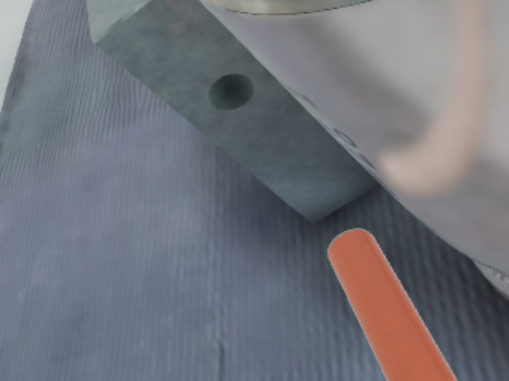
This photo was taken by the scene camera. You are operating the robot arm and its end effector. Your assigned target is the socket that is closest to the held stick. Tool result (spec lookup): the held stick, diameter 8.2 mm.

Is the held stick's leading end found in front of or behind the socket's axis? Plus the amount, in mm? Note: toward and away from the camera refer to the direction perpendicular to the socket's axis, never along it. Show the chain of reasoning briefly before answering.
Leading end at (350, 246), socket at (231, 92)
Gap along the axis ≈ 47.8 mm
Pushed straight in, it lands at (270, 68)
Its miss has a component of 7.8 px toward the viewer
Scale that way ≈ 3.34 px/mm
Offset = 7.8 / 3.34 = 2.3 mm
Answer: 2.3 mm in front

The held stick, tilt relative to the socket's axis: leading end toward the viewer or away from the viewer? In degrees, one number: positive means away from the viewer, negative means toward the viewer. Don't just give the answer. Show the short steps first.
If it were straight, the held stick would be seen about 60° from end-on
It's seen about 51° from end-on
Its tail end leans 60 - 51 = 9° toward the viewer, so its leading end points away from the viewer
Answer: 9

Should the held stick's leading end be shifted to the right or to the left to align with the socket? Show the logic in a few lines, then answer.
Leading end at (350, 246), socket at (231, 92)
Gap along the axis ≈ 47.8 mm
Pushed straight in, it lands at (270, 68)
Its miss has a component of 45.3 px to the right
Scale that way ≈ 4.54 px/mm
Offset = 45.3 / 4.54 = 10.0 mm
Answer: Left

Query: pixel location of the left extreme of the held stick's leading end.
(327, 256)

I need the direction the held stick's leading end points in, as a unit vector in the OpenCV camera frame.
[-0.22, -0.53, 0.82]

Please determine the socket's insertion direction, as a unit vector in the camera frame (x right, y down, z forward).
[-0.23, -0.66, 0.72]

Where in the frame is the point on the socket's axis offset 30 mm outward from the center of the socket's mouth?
(268, 194)

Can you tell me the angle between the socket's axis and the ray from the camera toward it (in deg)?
43
